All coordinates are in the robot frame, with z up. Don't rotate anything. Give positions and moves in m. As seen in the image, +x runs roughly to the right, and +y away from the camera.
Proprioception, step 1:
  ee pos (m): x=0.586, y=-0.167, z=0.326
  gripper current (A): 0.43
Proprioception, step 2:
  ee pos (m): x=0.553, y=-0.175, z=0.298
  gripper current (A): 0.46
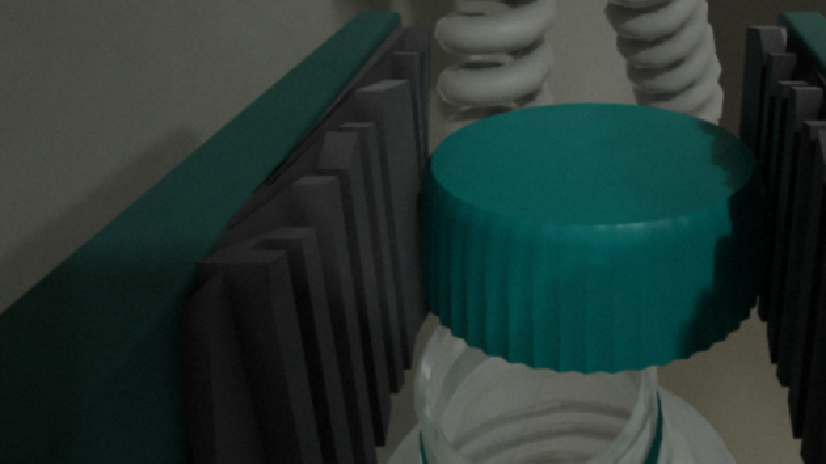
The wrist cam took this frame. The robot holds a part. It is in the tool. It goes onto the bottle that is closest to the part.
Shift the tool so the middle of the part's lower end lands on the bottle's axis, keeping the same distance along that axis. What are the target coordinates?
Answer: x=0.546, y=-0.173, z=0.298

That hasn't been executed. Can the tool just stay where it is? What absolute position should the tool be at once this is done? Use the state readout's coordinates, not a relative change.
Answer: x=0.553, y=-0.175, z=0.298
